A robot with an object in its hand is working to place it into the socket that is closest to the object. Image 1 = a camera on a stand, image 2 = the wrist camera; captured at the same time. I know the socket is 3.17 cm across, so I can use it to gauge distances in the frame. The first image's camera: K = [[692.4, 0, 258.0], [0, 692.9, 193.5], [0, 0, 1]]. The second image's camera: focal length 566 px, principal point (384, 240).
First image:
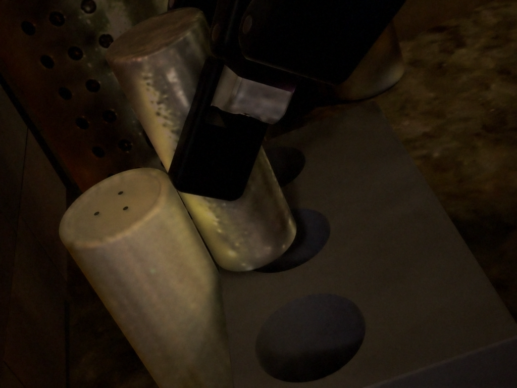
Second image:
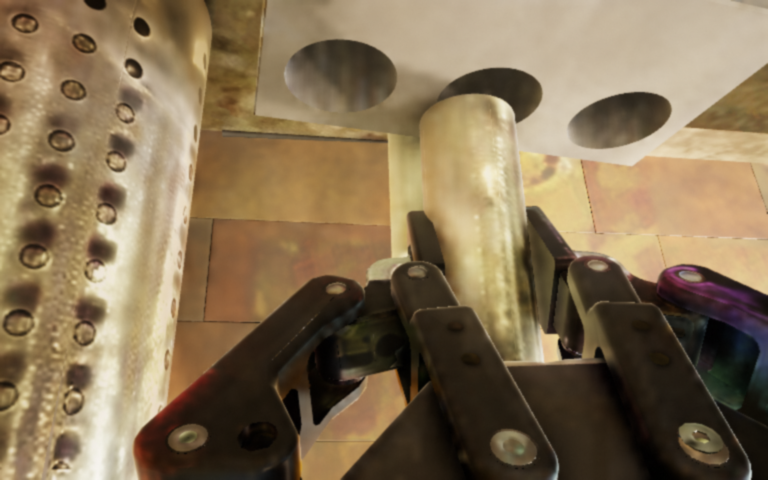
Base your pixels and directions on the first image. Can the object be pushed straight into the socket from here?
Not yet. Move the object 9.0 mm to the right and 4.4 mm toward the viewer. Then push it straight in.

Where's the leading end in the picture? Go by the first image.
(255, 241)

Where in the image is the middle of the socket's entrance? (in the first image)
(284, 239)

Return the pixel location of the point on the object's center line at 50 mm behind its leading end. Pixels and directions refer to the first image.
(195, 118)

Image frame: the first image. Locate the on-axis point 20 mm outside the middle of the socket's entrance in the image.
(264, 192)

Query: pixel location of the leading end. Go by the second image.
(466, 120)

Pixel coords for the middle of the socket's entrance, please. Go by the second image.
(488, 102)

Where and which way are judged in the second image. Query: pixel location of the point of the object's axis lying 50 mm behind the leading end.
(479, 271)

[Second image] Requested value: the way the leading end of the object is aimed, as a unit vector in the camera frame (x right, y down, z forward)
[-0.02, -0.93, 0.37]

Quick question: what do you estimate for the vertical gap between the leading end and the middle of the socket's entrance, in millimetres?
0.8 mm

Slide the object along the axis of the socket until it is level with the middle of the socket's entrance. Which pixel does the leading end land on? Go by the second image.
(466, 118)

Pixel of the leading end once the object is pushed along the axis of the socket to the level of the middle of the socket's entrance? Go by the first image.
(256, 242)
